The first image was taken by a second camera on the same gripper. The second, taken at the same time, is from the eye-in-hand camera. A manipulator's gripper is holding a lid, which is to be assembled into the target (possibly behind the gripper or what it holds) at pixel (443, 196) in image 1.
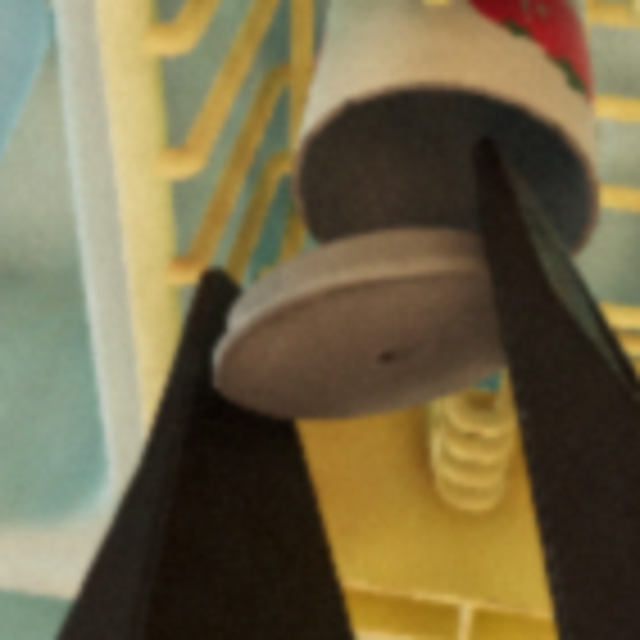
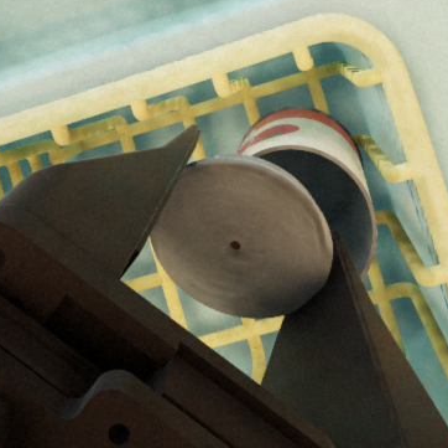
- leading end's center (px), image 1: (377, 300)
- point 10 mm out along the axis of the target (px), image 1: (438, 253)
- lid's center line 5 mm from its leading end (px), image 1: (383, 336)
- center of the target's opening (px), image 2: (293, 228)
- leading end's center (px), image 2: (243, 223)
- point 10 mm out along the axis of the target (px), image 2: (292, 242)
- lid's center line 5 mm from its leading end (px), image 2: (238, 237)
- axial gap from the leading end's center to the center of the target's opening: 10.5 mm
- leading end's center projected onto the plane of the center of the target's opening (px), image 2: (247, 210)
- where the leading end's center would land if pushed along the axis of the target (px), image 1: (385, 239)
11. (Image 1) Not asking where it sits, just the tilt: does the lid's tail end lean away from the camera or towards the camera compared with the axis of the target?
away
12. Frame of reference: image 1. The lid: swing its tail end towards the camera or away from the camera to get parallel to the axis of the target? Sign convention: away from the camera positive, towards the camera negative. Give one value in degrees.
-13
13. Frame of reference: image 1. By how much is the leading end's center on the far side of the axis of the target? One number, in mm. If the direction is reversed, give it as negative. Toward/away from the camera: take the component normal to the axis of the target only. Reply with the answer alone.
10.6
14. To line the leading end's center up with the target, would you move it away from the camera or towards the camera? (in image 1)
towards
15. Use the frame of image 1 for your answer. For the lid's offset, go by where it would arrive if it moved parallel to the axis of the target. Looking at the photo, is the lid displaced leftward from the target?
Yes
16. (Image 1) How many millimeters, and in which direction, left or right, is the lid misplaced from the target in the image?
7.7 mm, left
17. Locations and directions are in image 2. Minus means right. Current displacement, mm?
12.9 mm
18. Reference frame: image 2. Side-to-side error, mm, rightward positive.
-12.9 mm
